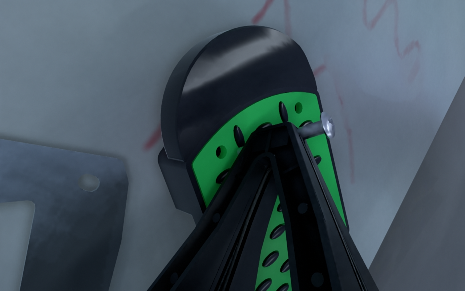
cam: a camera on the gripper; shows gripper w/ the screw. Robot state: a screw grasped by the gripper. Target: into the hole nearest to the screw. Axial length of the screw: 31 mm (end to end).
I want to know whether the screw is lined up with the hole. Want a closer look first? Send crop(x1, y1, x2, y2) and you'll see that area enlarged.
crop(190, 90, 340, 240)
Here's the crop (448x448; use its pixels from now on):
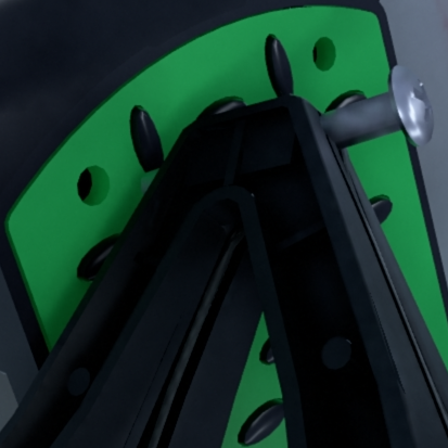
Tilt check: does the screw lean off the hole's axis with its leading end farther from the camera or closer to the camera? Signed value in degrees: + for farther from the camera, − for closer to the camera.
-17
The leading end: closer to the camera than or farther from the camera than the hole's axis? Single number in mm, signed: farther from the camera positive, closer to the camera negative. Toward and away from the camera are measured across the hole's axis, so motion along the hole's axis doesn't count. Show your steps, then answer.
Leading end at [151, 190], hole at [93, 186]
Gap along the axis ≈ 2.6 mm
Pushed straight in, it lands at [135, 188]
Its miss has a component of 42.0 px farther from the camera
Scale that way ≈ 7.32 px/mm
Offset = 42.0 / 7.32 = 5.7 mm
=> +5.7
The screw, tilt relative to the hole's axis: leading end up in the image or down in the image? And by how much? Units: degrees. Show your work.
Leading end at [151, 190]
30 mm back along its center line: [415, 104]
If it were straight, that would be at [373, 221]
The difference has a component of 126.7 px up in the image
At about 11.16 px/mm, that's 126.7 / 11.16 = 11.4 mm
Its tail end leans asin(11.4 / 30) = 22° that way, so its leading end points down in the image
=> 22° down
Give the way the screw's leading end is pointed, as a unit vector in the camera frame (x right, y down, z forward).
[-0.81, 0.28, 0.52]
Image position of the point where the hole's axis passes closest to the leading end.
[108, 188]
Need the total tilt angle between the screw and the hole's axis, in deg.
28
